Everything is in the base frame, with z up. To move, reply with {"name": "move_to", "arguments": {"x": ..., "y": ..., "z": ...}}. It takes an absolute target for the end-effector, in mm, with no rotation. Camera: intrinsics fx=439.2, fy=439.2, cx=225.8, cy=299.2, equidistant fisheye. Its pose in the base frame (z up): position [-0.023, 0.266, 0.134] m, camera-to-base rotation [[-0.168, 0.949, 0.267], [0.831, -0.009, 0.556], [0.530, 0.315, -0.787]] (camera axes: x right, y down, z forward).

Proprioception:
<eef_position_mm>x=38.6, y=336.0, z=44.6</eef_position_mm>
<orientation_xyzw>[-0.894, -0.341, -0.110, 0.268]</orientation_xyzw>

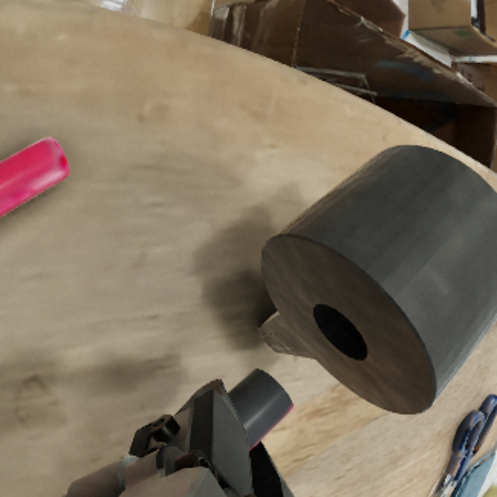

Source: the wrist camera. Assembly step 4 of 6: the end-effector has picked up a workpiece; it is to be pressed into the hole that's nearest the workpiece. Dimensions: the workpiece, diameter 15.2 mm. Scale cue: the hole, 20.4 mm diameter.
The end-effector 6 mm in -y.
{"name": "move_to", "arguments": {"x": 38.6, "y": 330.0, "z": 44.6}}
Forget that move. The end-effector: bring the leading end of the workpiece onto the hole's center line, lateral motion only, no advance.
{"name": "move_to", "arguments": {"x": 37.2, "y": 334.8, "z": 47.8}}
